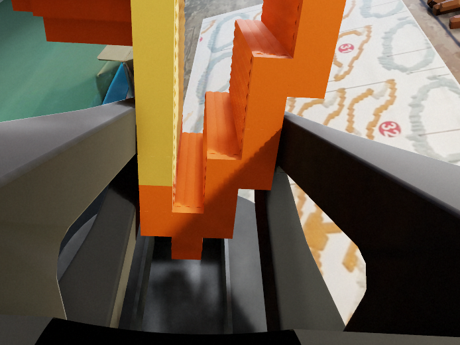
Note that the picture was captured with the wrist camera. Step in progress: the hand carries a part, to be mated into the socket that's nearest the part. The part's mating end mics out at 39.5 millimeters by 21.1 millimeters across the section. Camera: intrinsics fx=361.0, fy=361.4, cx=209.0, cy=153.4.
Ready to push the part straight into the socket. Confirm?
Not yet. Tilt the part's rear end 7° towards the camera, pivoting on its leading end. Move the part 1 mm left and 10 mm towards the camera. Then push it straight in.

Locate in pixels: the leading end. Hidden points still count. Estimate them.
(189, 208)

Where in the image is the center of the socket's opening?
(184, 271)

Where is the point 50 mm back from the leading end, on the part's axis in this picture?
(196, 22)

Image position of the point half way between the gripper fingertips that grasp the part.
(205, 123)

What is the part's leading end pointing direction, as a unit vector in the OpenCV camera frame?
[-0.06, 0.87, 0.49]

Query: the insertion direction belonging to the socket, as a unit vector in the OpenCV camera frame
[-0.05, 0.80, 0.59]

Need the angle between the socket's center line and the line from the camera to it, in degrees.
35°

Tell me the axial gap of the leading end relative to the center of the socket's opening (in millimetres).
16 mm

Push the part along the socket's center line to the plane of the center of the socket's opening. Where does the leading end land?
(188, 245)
